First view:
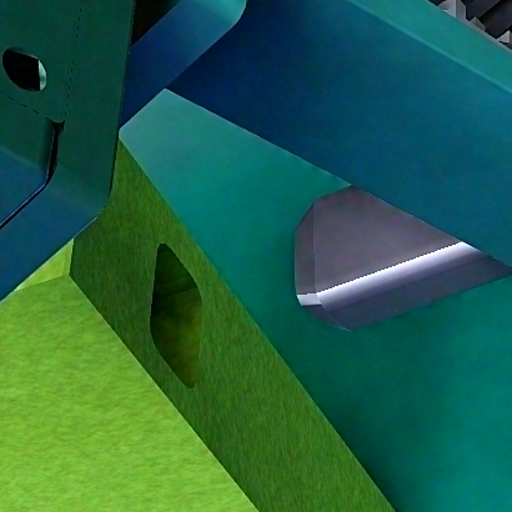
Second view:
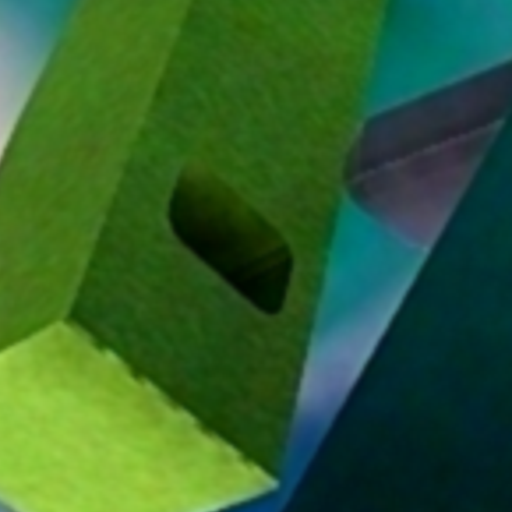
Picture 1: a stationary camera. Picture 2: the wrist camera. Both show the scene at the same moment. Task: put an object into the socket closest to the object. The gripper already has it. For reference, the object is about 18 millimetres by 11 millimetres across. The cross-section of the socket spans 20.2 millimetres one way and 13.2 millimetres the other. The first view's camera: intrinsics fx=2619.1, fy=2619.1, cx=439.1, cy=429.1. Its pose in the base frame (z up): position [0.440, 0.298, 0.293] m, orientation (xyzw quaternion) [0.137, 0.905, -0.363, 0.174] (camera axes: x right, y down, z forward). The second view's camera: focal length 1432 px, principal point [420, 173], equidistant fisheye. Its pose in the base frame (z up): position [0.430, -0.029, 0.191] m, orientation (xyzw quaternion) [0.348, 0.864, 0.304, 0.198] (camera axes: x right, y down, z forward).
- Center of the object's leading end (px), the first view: [310, 273]
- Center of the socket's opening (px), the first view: [176, 315]
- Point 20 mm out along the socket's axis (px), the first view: [306, 274]
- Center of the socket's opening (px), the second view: [232, 237]
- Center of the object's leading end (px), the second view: [384, 194]
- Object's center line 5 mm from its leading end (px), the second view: [419, 181]
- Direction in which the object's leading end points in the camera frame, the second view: [-0.79, 0.29, 0.53]
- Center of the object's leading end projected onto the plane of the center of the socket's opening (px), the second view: [244, 265]
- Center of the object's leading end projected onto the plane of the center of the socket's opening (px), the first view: [167, 319]
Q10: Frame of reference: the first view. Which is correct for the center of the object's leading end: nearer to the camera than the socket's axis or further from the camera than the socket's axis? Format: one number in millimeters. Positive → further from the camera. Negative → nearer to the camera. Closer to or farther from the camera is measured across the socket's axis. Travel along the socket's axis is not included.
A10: -3.7
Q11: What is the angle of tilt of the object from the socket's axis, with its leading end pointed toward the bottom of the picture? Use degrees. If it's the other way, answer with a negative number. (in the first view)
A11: +2.0
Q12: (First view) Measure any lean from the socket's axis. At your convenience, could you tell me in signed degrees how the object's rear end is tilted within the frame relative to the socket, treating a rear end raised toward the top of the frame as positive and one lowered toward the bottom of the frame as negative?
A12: +2.0°
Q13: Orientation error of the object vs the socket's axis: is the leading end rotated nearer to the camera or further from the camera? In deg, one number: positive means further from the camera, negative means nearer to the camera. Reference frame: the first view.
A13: +5.8
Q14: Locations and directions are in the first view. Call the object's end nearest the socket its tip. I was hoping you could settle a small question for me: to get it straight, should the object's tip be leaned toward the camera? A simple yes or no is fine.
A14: Yes
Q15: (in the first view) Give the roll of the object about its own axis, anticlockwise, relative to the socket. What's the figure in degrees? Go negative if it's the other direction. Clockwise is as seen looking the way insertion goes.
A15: +10.3
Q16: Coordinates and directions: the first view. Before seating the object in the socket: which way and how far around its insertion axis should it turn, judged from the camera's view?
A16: clockwise 10.3°
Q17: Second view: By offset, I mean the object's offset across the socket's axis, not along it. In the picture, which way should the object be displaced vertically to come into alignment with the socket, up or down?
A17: Up
